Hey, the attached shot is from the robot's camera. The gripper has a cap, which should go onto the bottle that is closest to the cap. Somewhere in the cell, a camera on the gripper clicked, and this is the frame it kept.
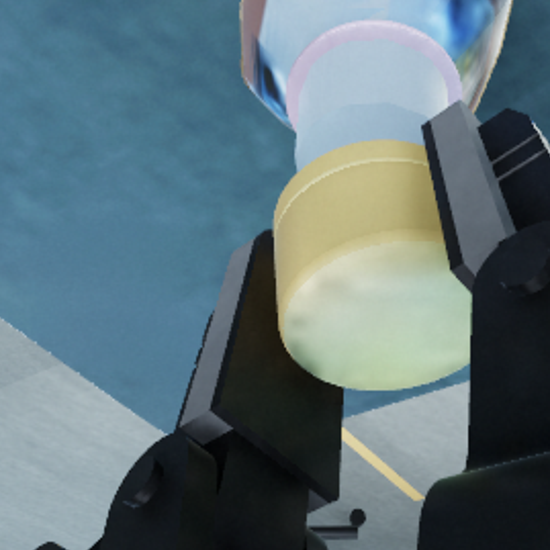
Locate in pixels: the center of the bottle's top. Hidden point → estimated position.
(374, 168)
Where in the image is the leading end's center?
(374, 220)
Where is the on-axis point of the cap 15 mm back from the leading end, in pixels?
(388, 291)
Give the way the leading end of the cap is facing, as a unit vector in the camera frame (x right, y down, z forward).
[-0.10, -0.59, 0.80]
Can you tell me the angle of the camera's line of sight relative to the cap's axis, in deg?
42.8
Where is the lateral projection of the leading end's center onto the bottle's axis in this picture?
(373, 208)
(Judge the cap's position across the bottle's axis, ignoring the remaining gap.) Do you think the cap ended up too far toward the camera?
No
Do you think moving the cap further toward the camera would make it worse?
No
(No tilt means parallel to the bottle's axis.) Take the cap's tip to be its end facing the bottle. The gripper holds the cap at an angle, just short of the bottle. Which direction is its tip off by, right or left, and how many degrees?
Left, 7.8 degrees
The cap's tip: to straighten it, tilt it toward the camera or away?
Toward, by 1.9°.
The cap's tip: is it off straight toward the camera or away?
Away, by 1.9°.
